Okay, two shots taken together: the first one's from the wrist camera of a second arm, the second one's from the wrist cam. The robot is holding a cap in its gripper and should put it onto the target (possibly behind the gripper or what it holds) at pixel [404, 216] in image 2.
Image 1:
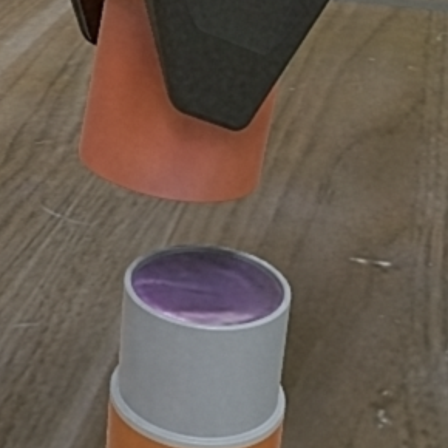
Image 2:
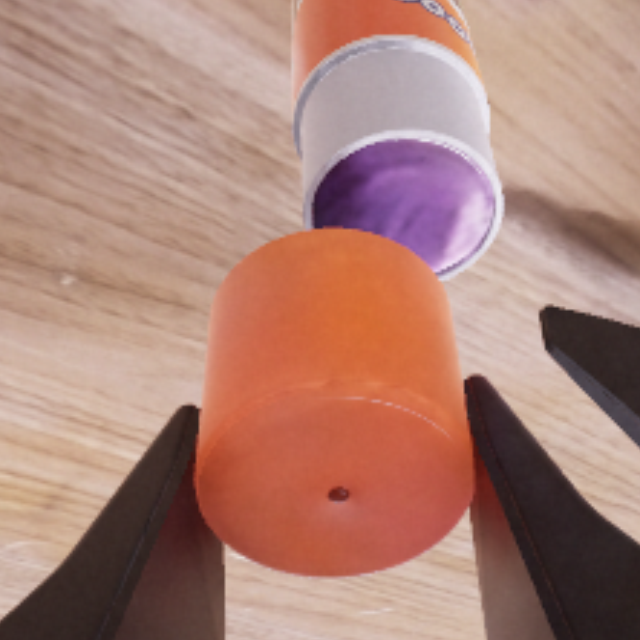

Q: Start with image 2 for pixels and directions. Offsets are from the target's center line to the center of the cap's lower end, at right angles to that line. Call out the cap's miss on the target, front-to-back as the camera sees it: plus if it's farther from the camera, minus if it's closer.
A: +2.8 mm
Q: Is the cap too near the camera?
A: No
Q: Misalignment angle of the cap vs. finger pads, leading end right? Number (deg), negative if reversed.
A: 0.0
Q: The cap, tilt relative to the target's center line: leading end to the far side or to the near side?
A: Far side
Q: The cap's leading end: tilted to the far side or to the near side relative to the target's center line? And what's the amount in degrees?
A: Far side, 6.4°
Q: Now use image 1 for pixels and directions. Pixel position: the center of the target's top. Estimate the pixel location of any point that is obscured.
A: (207, 283)
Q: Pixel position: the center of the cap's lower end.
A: (168, 164)
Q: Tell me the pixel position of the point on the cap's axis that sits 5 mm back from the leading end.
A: (173, 133)
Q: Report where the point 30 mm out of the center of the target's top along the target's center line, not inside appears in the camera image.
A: (225, 94)
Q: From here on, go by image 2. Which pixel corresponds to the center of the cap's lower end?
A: (332, 329)
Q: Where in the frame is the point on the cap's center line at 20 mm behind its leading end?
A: (337, 458)
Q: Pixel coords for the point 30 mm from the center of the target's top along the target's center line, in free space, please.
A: (429, 402)
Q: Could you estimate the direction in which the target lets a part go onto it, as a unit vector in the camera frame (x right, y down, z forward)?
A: [-0.11, -0.70, 0.71]
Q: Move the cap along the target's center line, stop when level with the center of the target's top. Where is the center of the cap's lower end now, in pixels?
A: (328, 241)
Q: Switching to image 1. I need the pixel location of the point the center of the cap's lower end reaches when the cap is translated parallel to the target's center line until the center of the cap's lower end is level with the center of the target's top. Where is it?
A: (161, 255)
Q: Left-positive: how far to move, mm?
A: -7.2 mm
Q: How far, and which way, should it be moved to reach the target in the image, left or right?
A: 7.2 mm right
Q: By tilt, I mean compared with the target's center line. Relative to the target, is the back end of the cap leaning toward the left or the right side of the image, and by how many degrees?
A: Toward the right side, 5.6 degrees
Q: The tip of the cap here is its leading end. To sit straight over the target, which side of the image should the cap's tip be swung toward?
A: Right
